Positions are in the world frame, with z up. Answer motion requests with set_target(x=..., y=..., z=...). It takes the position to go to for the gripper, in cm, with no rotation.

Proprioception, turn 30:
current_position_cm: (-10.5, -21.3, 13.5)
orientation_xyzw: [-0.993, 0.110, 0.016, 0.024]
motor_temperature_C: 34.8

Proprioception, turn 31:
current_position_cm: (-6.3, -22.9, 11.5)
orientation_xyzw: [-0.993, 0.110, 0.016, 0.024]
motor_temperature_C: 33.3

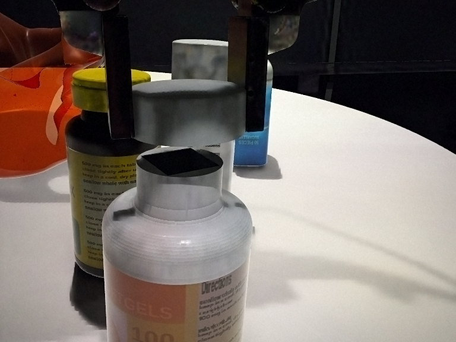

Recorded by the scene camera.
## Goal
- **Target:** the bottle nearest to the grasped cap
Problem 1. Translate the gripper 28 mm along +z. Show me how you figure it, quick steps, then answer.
Now at (-6.3, -22.9, 11.5)
Move by (0.0, 0.0, 2.8)
x: -6.3 + 0.0 = -6.3
y: -22.9 + 0.0 = -22.9
z: 11.5 + 2.8 = 14.3
Answer: set_target(x=-6.3, y=-22.9, z=14.3)
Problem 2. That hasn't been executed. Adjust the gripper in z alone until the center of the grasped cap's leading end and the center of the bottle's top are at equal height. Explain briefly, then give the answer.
Now at (-6.3, -22.9, 11.5)
Move by (0.0, 0.0, -1.2)
x: -6.3 + 0.0 = -6.3
y: -22.9 + 0.0 = -22.9
z: 11.5 - 1.2 = 10.3
Answer: set_target(x=-6.3, y=-22.9, z=10.3)
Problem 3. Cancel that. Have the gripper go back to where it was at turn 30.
set_target(x=-10.5, y=-21.3, z=13.5)
